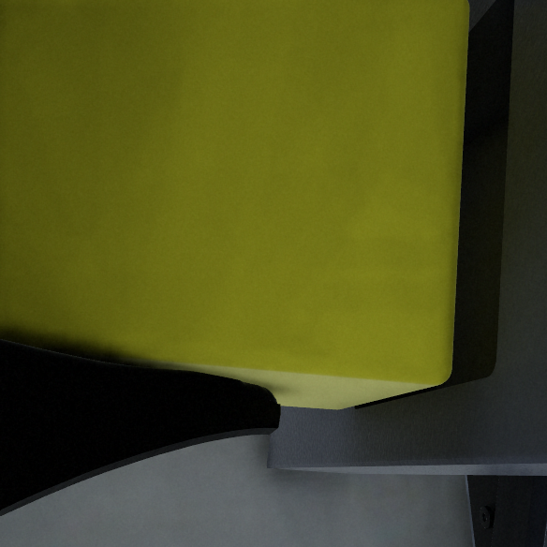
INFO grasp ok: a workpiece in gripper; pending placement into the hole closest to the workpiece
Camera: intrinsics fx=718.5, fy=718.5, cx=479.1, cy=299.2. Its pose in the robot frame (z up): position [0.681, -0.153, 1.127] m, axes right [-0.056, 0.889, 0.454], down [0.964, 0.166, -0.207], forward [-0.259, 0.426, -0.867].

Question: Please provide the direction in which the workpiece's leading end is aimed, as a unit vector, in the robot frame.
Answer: [-0.03, 1.00, 0.05]
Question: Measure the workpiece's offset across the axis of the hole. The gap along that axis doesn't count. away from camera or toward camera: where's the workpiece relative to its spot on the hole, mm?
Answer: away from camera, 2.7 mm
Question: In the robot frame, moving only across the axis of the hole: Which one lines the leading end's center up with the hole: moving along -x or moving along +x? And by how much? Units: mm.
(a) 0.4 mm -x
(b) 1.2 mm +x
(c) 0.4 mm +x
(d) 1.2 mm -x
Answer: d
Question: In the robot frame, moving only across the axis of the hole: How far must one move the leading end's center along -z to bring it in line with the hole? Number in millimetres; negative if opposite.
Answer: -3.4
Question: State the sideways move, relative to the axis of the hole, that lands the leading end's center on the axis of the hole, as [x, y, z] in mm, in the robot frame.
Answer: [-1.2, 0.0, 3.4]
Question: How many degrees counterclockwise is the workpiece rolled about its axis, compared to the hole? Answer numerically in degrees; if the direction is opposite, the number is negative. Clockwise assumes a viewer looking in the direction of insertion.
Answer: -1
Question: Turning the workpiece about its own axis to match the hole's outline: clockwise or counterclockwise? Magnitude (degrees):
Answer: 1 degree counterclockwise
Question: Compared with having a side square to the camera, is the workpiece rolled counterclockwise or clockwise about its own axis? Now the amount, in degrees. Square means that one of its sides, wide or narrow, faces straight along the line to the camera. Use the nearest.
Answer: 19 degrees counterclockwise
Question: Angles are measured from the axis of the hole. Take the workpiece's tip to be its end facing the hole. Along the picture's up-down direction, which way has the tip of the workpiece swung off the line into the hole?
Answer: Upward
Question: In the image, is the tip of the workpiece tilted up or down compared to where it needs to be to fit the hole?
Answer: up
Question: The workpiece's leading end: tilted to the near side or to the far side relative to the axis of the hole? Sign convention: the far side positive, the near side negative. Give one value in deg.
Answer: -2
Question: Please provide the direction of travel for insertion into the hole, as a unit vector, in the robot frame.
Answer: [0.00, 1.00, 0.00]
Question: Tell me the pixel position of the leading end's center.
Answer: (400,233)
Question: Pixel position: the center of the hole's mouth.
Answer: (422,225)
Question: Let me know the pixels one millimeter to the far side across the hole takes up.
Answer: 1.9
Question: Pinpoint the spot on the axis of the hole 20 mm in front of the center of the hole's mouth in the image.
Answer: (312,200)
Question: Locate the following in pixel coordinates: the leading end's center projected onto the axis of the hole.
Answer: (407,221)
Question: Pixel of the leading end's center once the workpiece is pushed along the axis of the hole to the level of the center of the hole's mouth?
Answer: (414,236)
